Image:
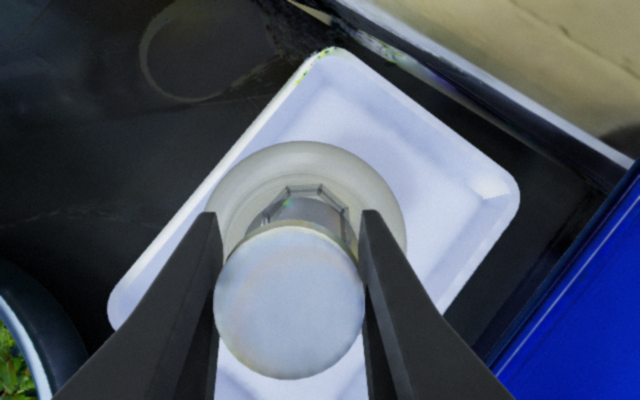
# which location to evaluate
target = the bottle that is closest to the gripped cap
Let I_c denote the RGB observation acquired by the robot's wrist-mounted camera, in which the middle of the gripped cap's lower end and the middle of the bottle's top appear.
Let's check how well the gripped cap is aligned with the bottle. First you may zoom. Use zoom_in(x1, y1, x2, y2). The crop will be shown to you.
zoom_in(160, 100, 460, 400)
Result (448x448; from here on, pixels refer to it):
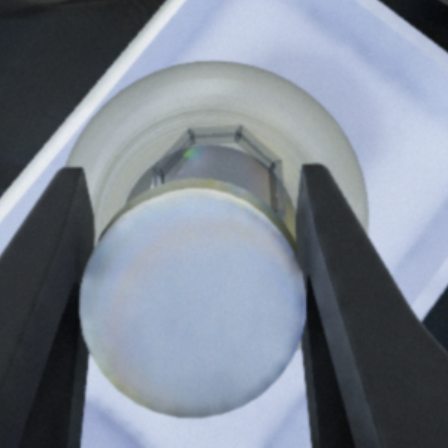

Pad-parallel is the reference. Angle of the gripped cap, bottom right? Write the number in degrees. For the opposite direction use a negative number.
0

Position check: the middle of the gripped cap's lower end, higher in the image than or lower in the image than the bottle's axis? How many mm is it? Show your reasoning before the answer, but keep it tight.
Bottom at (196, 286), bottle at (218, 190)
Gap along the axis ≈ 22.9 mm
Pushed straight on, it lands at (197, 281)
Its miss has a component of 91.0 px down in the image
Scale that way ≈ 5.53 px/mm
Offset = 91.0 / 5.53 = 16.5 mm
So: Lower, 16.5 mm

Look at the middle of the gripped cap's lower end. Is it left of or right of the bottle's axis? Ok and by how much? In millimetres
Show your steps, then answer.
Bottom at (196, 286), bottle at (218, 190)
Gap along the axis ≈ 22.9 mm
Pushed straight on, it lands at (197, 281)
Its miss has a component of 20.5 px left
Scale that way ≈ 5.51 px/mm
Offset = 20.5 / 5.51 = 3.7 mm
So: Left, 3.7 mm

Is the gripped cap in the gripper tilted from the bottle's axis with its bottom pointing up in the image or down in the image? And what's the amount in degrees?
Up, 6°

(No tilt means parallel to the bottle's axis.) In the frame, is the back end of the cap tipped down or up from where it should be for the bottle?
down
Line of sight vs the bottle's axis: 5°
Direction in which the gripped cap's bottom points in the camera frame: [-0.02, 0.03, 1.00]
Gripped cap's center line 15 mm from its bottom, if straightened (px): (195, 290)
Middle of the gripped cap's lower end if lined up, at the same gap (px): (221, 178)
